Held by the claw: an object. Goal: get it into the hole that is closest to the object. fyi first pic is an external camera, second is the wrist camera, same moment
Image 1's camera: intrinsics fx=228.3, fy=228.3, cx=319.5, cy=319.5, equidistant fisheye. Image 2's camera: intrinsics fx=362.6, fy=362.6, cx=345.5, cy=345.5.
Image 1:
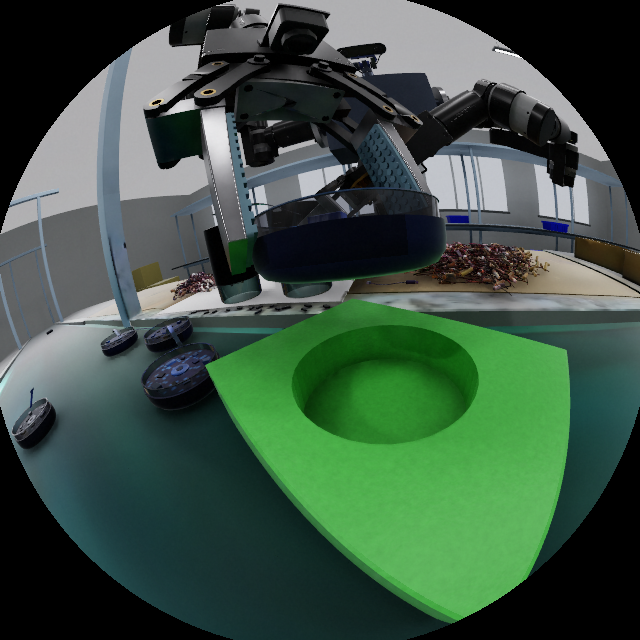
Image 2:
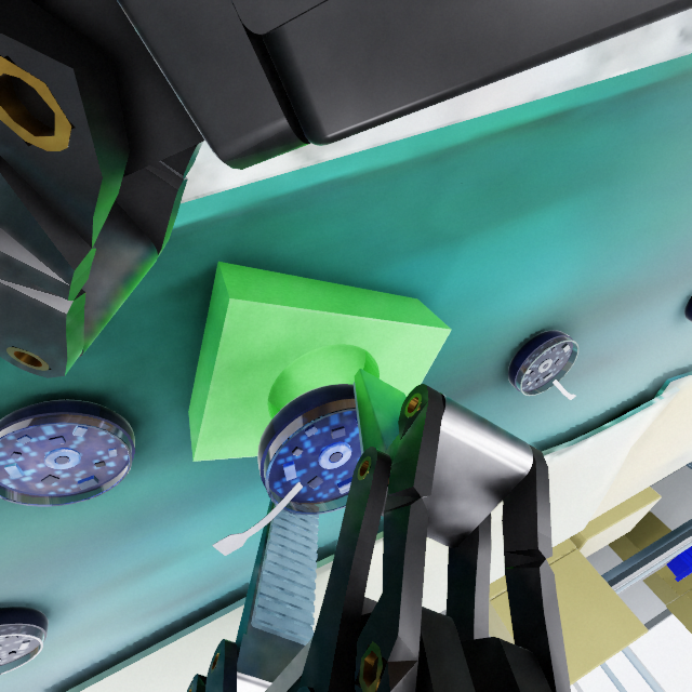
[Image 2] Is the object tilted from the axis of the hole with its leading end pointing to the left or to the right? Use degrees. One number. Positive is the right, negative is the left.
+0.3

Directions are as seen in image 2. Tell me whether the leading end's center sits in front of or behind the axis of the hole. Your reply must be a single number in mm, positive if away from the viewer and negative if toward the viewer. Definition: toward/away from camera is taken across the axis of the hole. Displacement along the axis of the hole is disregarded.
-11.5

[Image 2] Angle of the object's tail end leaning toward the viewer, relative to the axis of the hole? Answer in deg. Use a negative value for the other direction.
+5.1

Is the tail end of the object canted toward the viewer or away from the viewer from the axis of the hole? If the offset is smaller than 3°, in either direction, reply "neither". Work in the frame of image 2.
Toward

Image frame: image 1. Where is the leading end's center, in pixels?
[351, 268]

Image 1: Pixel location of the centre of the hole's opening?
[385, 365]

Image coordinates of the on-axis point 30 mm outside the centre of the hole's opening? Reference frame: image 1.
[381, 283]

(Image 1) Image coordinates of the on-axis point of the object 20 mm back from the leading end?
[344, 212]

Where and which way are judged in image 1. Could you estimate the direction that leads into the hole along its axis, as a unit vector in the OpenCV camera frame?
[0.16, 0.91, 0.38]

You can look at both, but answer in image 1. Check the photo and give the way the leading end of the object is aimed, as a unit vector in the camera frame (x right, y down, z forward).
[0.14, 0.94, 0.30]

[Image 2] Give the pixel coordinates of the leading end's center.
[325, 433]

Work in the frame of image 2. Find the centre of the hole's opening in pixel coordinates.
[326, 392]

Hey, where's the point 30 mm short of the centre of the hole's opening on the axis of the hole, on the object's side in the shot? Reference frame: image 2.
[346, 431]

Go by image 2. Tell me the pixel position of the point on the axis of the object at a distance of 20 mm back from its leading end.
[339, 464]

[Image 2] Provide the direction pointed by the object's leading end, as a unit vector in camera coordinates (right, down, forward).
[-0.35, -0.51, 0.79]

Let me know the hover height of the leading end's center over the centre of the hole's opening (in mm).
33.0 mm

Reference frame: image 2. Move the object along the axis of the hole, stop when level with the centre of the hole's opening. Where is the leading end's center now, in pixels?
[304, 388]

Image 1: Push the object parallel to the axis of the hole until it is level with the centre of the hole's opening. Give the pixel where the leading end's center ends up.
[360, 349]

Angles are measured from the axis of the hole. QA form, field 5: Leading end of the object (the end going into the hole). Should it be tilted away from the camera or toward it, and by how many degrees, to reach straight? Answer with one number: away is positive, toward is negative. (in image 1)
5.1°

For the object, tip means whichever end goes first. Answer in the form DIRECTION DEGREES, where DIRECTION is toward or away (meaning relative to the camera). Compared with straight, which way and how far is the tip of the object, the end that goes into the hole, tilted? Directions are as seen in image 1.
toward 5.1

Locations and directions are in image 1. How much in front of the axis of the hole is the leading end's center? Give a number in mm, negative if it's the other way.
-12.1

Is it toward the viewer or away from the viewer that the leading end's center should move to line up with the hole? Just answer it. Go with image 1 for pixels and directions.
Toward
